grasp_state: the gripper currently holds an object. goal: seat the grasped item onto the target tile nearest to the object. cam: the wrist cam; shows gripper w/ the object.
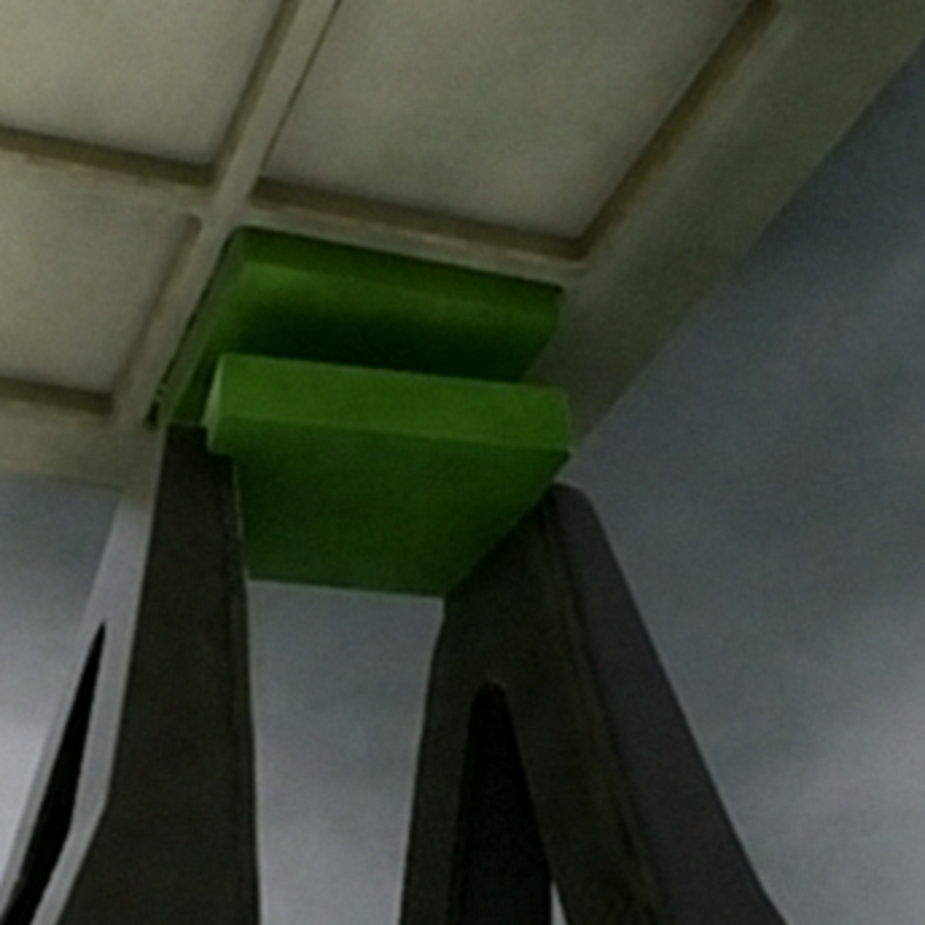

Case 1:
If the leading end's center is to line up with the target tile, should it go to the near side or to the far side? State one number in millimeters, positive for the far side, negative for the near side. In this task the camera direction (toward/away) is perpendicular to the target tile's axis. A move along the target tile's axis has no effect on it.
0.0
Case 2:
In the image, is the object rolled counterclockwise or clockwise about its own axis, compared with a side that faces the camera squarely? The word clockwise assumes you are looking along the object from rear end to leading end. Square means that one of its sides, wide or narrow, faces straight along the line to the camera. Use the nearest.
Clockwise
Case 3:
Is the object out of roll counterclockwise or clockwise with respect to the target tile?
Counterclockwise
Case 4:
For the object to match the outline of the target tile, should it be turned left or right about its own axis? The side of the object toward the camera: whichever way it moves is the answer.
Right
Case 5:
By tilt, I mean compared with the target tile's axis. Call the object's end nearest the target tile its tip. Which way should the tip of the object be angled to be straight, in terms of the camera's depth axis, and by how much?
Away from the camera, 4°
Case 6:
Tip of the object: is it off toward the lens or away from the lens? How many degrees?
Toward the lens, 4°
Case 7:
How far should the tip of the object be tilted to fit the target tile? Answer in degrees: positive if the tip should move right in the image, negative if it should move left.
-2°
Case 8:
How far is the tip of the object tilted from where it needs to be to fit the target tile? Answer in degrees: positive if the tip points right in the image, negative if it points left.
+2°
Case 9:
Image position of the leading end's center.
(356, 456)
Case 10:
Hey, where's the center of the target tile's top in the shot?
(348, 391)
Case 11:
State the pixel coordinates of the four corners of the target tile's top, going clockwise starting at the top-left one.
(244, 260), (567, 322), (434, 499), (153, 452)
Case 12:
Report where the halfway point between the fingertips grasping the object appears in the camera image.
(352, 480)
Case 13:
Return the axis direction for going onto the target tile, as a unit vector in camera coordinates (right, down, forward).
[0.02, -0.82, 0.57]
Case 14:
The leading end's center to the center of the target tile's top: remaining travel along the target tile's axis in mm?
6.4 mm
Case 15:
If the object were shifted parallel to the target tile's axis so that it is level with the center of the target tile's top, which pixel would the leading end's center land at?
(351, 390)
